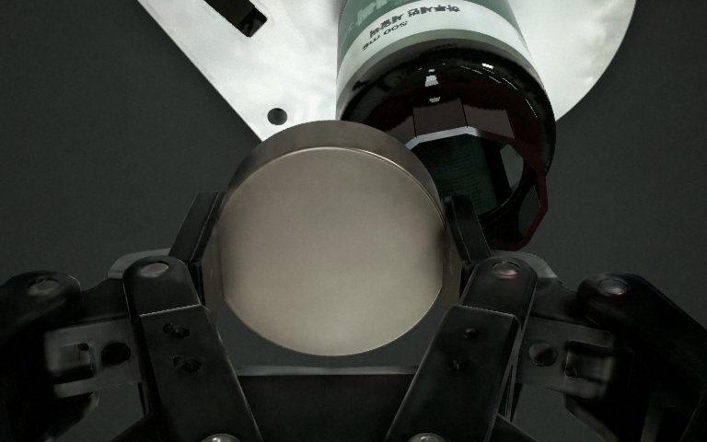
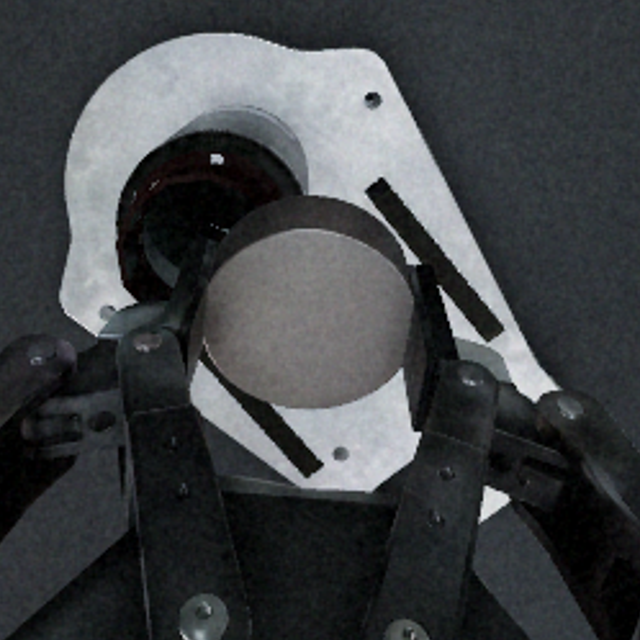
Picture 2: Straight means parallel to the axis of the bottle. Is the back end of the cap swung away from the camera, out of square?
Yes
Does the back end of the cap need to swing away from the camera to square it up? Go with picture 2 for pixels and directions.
No
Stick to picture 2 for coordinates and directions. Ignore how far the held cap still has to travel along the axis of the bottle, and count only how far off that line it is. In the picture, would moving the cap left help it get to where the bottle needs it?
Yes
